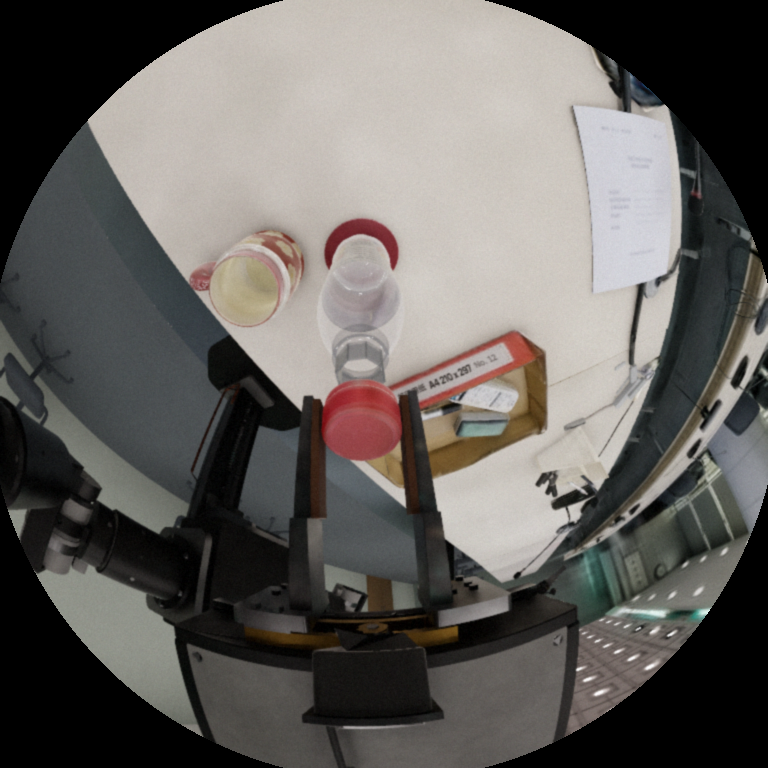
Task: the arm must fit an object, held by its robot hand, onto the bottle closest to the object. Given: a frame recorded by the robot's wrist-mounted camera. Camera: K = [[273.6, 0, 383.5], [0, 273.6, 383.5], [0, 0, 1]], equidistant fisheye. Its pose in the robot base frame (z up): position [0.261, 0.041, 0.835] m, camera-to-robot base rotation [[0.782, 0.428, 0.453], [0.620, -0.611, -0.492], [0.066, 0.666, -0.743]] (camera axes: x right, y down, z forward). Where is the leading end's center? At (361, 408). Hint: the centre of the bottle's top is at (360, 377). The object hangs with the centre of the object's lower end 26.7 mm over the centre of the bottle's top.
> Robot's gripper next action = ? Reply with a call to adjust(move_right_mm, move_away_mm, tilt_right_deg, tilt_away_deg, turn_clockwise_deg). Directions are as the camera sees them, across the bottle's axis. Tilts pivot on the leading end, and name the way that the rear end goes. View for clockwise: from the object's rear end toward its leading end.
adjust(-0.3, 5.0, 0, 6, 0)
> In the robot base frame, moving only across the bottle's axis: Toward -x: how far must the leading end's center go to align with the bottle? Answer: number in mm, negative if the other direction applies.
-3
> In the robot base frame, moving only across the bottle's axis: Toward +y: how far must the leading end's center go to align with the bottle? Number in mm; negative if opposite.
-4
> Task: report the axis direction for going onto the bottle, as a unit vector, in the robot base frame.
[0.00, 0.00, -1.00]
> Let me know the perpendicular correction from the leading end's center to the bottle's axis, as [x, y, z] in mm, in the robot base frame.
[2.7, -4.2, 0.0]
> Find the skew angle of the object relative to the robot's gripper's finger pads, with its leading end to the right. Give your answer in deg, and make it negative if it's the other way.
-0.4
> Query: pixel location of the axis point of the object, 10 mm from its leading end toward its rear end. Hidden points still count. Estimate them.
(361, 424)
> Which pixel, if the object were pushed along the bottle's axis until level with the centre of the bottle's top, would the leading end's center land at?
(360, 369)
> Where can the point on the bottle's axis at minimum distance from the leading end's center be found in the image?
(360, 416)
